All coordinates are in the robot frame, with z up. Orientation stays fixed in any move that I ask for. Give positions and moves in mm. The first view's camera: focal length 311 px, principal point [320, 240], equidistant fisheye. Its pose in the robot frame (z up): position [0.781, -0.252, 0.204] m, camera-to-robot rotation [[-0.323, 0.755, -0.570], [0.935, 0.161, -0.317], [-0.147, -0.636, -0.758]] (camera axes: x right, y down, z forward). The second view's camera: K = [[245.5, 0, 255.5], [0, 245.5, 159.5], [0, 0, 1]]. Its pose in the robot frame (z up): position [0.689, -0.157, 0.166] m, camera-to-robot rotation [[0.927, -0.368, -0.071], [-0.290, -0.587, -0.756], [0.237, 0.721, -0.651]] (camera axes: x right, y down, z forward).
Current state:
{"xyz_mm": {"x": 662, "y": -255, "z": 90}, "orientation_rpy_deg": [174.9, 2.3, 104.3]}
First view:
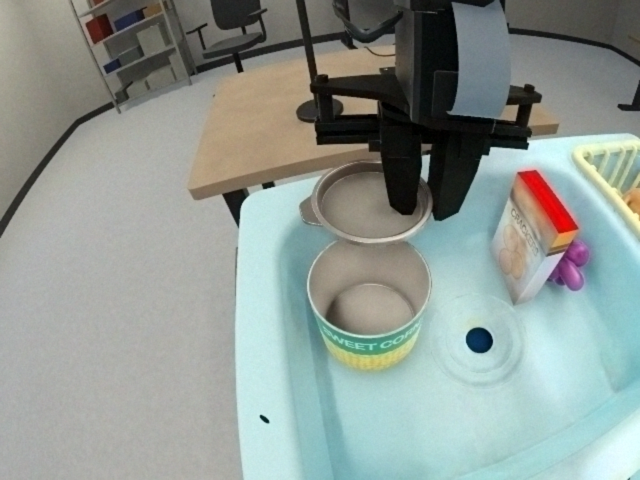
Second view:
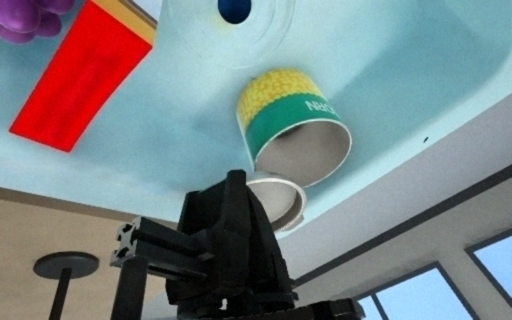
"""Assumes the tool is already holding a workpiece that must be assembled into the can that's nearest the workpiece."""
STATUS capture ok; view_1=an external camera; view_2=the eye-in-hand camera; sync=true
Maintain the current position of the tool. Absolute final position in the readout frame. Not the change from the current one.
{"x": 662, "y": -255, "z": 90}
